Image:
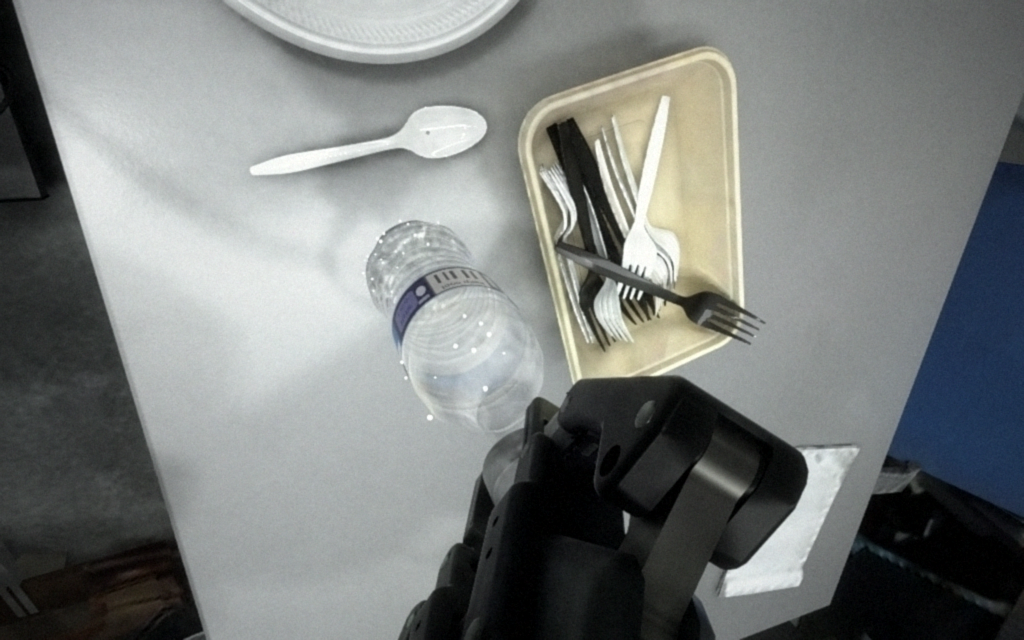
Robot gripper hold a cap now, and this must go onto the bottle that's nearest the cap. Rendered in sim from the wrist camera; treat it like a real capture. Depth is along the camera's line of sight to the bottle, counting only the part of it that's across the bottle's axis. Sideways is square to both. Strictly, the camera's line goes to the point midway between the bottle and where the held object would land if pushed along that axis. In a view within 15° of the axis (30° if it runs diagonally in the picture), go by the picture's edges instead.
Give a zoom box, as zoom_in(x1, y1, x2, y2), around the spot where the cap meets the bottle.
zoom_in(400, 360, 580, 540)
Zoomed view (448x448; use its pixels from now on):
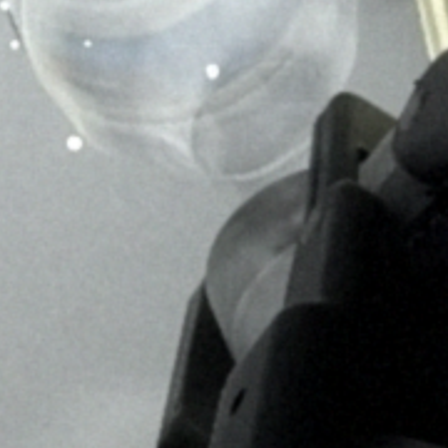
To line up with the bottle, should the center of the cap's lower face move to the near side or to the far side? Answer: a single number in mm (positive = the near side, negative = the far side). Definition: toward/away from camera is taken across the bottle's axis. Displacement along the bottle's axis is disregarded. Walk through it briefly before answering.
Leading end at (306, 249), bottle at (285, 157)
Gap along the axis ≈ 23.0 mm
Pushed straight on, it lands at (251, 156)
Its miss has a component of 19.5 px to the near side
Scale that way ≈ 5.09 px/mm
Offset = 19.5 / 5.09 = 3.8 mm
Answer: -3.8
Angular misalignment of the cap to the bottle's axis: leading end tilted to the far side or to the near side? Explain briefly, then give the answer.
If it were straight, the cap would be seen about 44° from end-on
It's seen about 47° from end-on
Its tail end leans 47 - 44 = 3° to the far side, so its leading end points to the near side
Answer: Near side
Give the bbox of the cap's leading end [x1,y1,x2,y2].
[202, 161, 405, 331]
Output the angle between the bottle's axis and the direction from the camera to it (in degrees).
40 deg
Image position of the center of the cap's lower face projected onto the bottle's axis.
(342, 249)
